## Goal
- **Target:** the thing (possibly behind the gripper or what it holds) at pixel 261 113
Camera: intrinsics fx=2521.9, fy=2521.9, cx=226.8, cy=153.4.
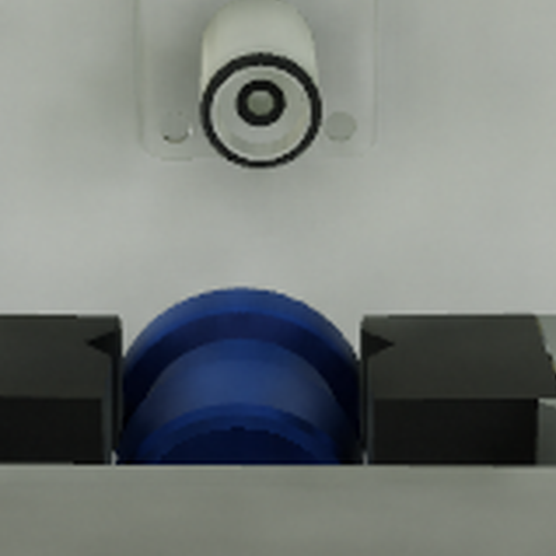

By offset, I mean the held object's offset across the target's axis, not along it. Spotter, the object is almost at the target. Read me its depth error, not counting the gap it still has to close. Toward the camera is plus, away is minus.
-6.4 mm
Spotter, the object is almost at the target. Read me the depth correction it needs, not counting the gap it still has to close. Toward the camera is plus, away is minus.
+6.4 mm
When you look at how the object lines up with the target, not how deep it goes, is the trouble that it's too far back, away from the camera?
Yes
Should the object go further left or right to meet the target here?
right
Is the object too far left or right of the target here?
left
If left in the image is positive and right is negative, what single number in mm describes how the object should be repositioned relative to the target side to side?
-2.0 mm
